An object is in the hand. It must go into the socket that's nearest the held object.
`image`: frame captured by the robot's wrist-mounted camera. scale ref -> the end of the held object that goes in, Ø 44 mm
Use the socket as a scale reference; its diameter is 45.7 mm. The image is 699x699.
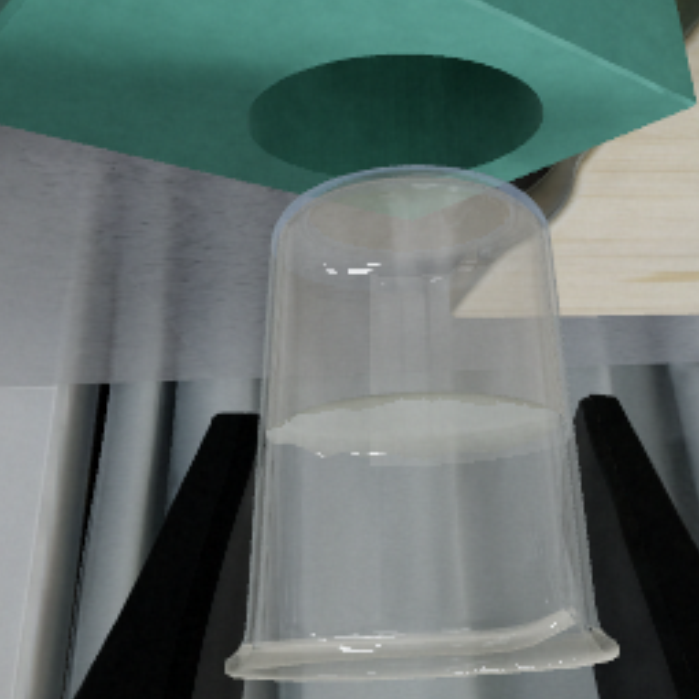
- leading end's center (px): (410, 214)
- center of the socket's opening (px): (396, 126)
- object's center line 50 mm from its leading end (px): (420, 567)
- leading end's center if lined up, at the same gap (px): (398, 190)
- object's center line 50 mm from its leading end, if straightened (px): (424, 567)
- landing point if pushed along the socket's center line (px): (407, 153)
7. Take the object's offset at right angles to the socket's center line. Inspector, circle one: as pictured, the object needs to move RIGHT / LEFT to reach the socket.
Left
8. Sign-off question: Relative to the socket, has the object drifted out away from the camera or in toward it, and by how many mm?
Out away from the camera, 11.3 mm
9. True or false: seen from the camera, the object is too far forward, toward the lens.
False
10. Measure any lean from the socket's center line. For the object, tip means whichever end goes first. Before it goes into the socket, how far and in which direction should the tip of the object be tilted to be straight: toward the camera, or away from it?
5° toward the camera
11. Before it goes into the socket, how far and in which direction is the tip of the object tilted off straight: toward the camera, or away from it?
5° away from the camera
